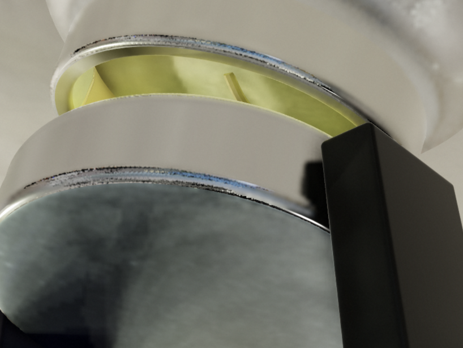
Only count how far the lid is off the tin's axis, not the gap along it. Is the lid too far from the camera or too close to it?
Too far from the camera, by 4 mm.
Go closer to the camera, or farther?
Closer.
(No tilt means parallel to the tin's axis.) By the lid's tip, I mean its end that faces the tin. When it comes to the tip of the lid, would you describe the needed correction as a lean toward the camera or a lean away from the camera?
Toward
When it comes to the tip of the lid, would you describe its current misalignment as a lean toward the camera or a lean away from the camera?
Away
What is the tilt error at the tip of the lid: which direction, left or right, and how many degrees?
Left, 5°
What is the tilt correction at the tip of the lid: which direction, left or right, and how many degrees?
Right, 5°
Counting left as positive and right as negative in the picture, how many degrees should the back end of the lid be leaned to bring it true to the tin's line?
5°
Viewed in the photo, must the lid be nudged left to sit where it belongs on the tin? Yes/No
Yes
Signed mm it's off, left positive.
-1 mm
